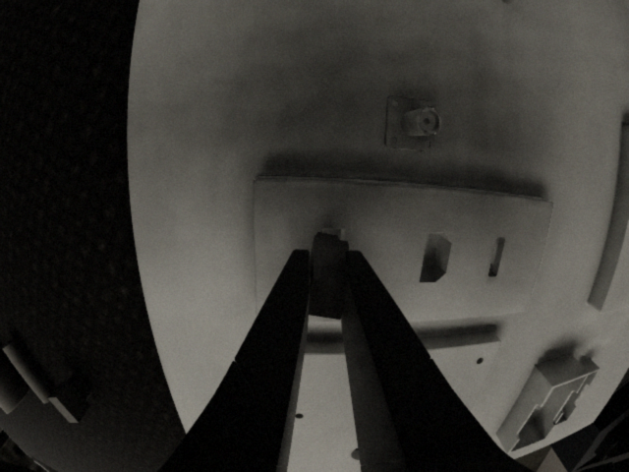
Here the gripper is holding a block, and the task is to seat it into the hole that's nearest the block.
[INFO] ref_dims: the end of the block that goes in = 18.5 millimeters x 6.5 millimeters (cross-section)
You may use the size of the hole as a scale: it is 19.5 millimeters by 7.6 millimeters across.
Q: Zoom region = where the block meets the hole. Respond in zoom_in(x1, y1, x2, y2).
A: zoom_in(250, 220, 370, 340)
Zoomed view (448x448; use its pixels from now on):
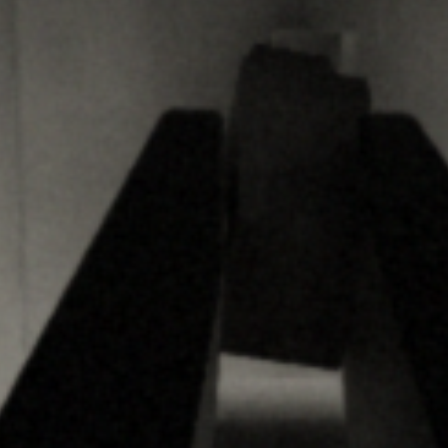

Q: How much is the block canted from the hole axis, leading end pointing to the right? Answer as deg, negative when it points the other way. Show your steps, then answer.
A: Leading end at (268, 152)
20 mm back along its center line: (283, 257)
If it were straight, that would be at (283, 261)
The difference has a component of 0.8 px to the right
At about 14.65 px/mm, that's 0.8 / 14.65 = 0.1 mm
Its tail end leans asin(0.1 / 20) = 0° that way
Final answer: 0

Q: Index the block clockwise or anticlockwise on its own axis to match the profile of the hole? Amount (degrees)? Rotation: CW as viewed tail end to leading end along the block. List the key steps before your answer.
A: Across its leading end, its midline runs from (230, 145) to (305, 159)
Matched to the hole, that would run from (230, 151) to (306, 153)
So it's rolled about 9° clockwise
Final answer: 9° anticlockwise

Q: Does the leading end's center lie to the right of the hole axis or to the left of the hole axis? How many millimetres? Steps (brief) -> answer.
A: Leading end at (268, 152), hole at (308, 138)
Gap along the axis ≈ 2.8 mm
Pushed straight in, it lands at (266, 140)
Its miss has a component of 41.1 px to the left
Scale that way ≈ 11.46 px/mm
Offset = 41.1 / 11.46 = 3.6 mm
Final answer: 3.6 mm left

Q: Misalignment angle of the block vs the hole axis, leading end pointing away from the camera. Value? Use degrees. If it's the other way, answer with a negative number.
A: 1
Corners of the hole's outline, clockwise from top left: (270, 29), (359, 32), (342, 239), (259, 238)
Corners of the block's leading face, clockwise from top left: (253, 42), (330, 57), (282, 254), (209, 242)
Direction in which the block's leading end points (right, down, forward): [-0.03, -0.28, 0.96]
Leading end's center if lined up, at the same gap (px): (311, 150)
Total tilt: 1°
